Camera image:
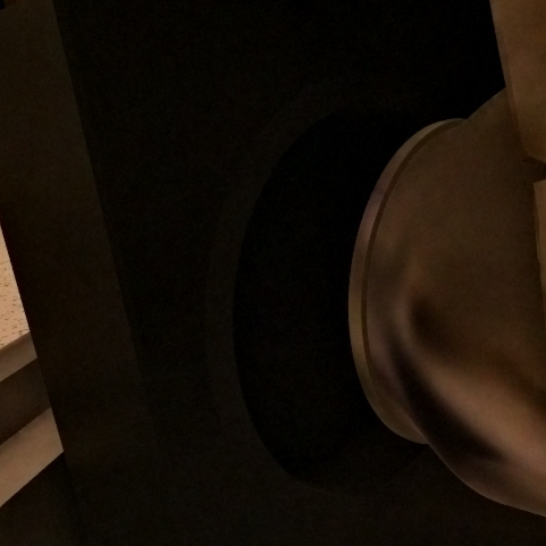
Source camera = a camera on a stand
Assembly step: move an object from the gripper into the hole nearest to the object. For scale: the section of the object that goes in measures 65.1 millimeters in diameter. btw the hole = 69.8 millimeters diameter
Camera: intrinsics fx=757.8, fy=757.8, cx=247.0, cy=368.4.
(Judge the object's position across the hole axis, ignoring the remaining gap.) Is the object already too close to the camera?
No
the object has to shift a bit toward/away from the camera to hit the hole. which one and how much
toward, 2.4 mm
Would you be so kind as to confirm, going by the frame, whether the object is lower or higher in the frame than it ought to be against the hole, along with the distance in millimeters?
Higher, 4.5 mm
